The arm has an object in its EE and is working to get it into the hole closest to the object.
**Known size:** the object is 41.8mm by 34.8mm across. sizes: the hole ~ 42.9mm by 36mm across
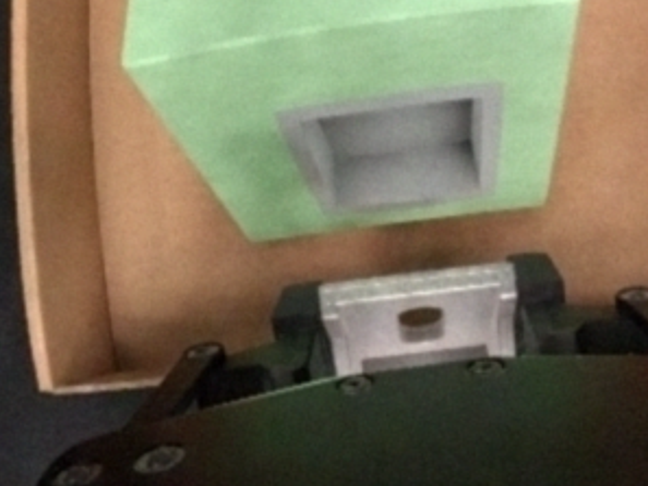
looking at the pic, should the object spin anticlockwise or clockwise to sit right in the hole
anticlockwise
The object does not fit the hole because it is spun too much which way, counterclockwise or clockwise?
clockwise
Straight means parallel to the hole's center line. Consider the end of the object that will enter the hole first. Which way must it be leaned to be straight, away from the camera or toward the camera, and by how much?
Toward the camera, 2.3°
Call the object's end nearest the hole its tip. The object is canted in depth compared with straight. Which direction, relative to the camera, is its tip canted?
Away from the camera
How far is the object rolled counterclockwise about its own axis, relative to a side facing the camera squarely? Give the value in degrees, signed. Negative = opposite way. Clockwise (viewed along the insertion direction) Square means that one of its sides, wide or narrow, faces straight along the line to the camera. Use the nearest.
-0.3
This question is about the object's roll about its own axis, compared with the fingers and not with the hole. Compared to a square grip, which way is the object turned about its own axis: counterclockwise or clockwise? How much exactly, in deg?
1.5 degrees clockwise
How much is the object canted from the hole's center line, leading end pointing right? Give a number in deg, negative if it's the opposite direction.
-0.9
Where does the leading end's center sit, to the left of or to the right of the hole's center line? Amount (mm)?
1 mm right
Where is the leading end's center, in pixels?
(418, 302)
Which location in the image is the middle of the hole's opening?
(400, 159)
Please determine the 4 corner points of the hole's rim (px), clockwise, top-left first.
(298, 121), (482, 96), (482, 192), (336, 210)
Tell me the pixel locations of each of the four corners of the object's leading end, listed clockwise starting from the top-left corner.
(393, 272), (436, 267), (438, 326), (403, 330)
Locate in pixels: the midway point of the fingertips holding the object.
(420, 316)
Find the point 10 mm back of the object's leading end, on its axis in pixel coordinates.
(424, 349)
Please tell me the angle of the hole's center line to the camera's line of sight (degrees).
61.2
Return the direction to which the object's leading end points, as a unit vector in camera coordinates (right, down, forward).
[-0.11, -0.95, 0.30]
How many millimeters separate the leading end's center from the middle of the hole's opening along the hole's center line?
33 mm
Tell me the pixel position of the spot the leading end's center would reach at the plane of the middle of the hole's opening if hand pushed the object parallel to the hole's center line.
(402, 160)
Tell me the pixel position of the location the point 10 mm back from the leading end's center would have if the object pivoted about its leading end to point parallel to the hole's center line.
(423, 350)
